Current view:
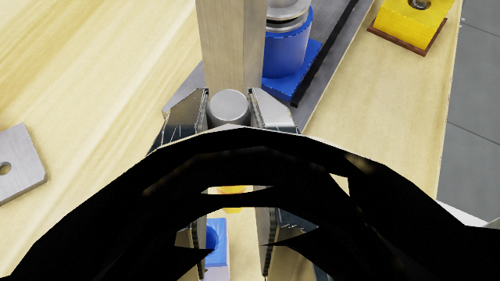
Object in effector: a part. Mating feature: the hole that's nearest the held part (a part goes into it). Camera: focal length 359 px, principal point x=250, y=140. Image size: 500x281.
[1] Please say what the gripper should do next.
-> Move the part 16.4 mm left and 3.9 mm toward the camera. Then push it straight in.
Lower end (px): x=232, y=200
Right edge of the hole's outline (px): x=217, y=237
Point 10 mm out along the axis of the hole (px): x=200, y=235
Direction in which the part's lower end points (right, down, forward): [-0.03, 0.52, 0.85]
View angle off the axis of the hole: 16.0 deg
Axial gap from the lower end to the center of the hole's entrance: 34.8 mm
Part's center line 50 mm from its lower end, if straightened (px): x=228, y=138
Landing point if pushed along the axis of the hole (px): x=233, y=225
